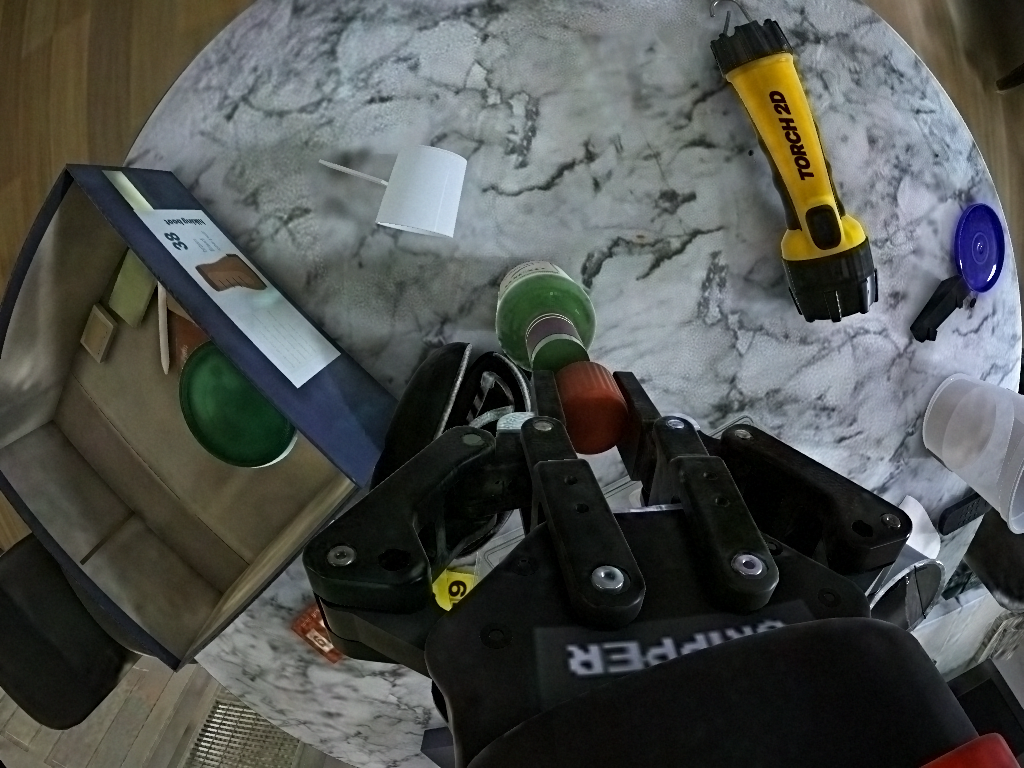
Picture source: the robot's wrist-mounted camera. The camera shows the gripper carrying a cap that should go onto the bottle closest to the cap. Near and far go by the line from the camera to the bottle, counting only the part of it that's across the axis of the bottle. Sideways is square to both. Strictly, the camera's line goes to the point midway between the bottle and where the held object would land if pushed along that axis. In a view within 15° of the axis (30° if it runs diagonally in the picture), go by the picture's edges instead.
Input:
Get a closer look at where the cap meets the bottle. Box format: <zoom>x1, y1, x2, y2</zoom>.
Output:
<zoom>510, 300, 650, 440</zoom>
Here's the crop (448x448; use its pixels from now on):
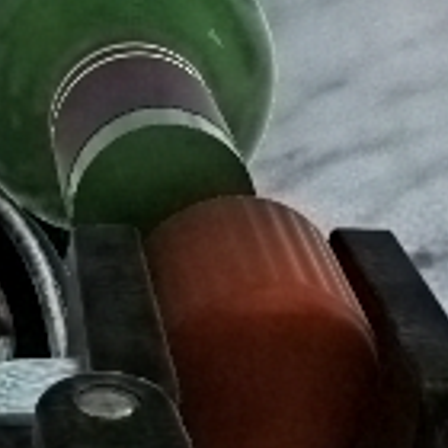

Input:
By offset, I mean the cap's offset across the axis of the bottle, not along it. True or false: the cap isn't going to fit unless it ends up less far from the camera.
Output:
True

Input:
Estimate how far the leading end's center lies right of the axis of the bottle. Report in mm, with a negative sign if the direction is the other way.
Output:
3.5

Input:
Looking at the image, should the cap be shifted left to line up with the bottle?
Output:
Yes

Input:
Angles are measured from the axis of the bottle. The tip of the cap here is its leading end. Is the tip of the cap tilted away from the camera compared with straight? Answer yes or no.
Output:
no

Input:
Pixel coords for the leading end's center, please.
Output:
x=231, y=296

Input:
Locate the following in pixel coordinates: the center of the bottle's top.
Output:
x=165, y=215

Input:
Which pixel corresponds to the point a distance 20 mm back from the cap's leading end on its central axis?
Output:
x=264, y=389

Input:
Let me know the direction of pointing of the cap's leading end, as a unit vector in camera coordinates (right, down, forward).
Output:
[-0.03, -0.43, 0.90]

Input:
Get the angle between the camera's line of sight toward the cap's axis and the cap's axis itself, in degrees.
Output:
28°

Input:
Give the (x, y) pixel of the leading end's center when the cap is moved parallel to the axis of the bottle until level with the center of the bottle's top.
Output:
x=224, y=279
